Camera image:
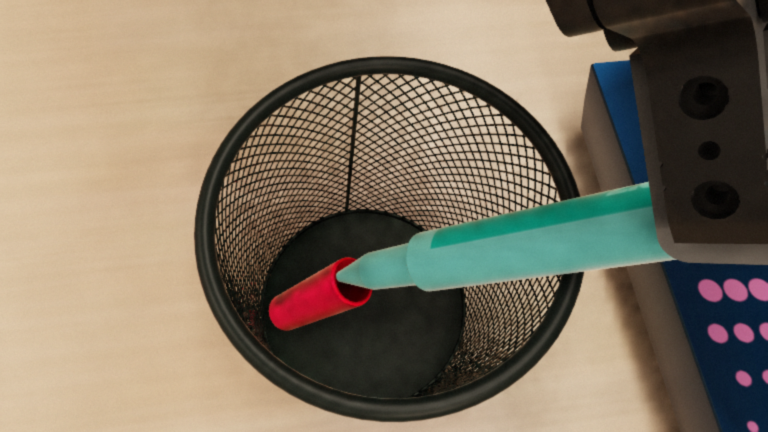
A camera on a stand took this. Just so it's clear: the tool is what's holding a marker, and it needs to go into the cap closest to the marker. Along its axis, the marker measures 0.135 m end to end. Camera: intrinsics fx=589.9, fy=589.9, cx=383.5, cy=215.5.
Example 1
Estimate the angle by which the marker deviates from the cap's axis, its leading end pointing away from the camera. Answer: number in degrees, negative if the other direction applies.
-2
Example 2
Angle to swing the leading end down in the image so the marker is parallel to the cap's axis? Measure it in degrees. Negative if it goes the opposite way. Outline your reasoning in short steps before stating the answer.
Leading end at (339, 276)
50 mm back along its center line: (469, 254)
If it were straight, that would be at (453, 221)
The difference has a component of 36.0 px down in the image
At about 3.98 px/mm, that's 36.0 / 3.98 = 9.0 mm
Its rear end leans asin(9.0 / 50) = 10° that way, so its leading end points up in the image
Answer: 10
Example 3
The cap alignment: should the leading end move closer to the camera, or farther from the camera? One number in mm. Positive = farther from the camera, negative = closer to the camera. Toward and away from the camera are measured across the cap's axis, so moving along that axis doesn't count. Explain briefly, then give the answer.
Leading end at (339, 276), cap at (353, 281)
Gap along the axis ≈ 3.5 mm
Pushed straight in, it lands at (332, 279)
Its miss has a component of 18.1 px closer to the camera
Scale that way ≈ 2.44 px/mm
Offset = 18.1 / 2.44 = 7.4 mm
Answer: 7.4
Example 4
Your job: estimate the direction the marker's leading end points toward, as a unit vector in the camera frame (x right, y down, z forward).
[-0.71, 0.19, 0.68]
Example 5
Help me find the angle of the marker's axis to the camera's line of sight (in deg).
42°
